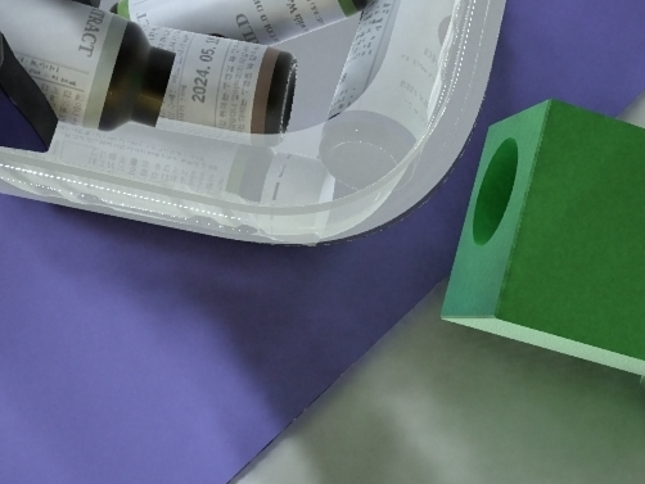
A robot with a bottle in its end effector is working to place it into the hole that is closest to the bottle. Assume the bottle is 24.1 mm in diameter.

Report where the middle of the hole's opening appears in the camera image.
[494, 191]

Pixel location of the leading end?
[165, 90]

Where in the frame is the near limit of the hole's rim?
[510, 196]

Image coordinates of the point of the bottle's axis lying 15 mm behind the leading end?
[92, 69]

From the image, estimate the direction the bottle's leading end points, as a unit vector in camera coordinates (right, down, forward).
[0.94, 0.27, 0.21]

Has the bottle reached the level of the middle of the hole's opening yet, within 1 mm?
No

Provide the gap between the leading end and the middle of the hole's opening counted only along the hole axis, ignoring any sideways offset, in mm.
74

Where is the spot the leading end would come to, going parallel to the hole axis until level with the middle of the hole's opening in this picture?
[498, 193]

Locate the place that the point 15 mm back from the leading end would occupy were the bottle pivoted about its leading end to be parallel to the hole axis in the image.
[93, 68]

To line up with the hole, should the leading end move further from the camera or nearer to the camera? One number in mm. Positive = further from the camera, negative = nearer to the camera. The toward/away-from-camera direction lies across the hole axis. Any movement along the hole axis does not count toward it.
+3
